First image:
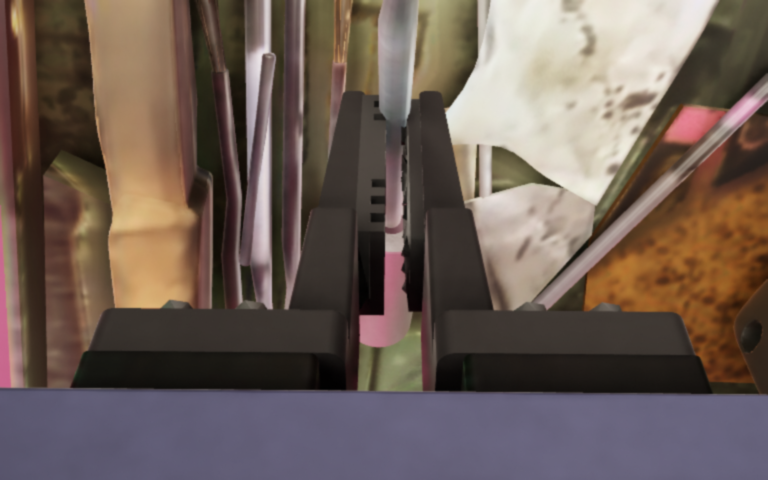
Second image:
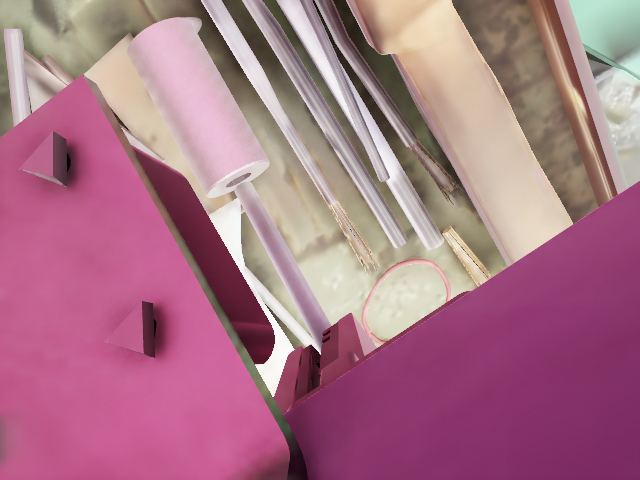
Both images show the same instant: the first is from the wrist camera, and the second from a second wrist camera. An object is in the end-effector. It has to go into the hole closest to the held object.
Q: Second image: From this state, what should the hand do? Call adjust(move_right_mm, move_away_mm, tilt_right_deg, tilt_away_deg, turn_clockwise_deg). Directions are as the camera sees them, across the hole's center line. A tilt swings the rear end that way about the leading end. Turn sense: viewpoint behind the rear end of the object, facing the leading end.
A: adjust(-0.1, 1.0, 0, 23, 0)
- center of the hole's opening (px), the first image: (390,222)
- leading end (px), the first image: (390,218)
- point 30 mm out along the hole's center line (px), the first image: (403,130)
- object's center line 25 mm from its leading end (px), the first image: (391,181)
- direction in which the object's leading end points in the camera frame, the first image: [0.00, 0.28, 0.96]
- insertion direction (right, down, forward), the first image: [-0.08, 0.62, 0.78]
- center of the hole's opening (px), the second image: (238,180)
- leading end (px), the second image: (243,188)
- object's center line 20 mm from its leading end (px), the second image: (278,250)
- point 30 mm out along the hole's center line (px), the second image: (297,284)
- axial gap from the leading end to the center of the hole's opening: 2.5 mm
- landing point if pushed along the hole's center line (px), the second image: (238,179)
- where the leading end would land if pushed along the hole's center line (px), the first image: (389,225)
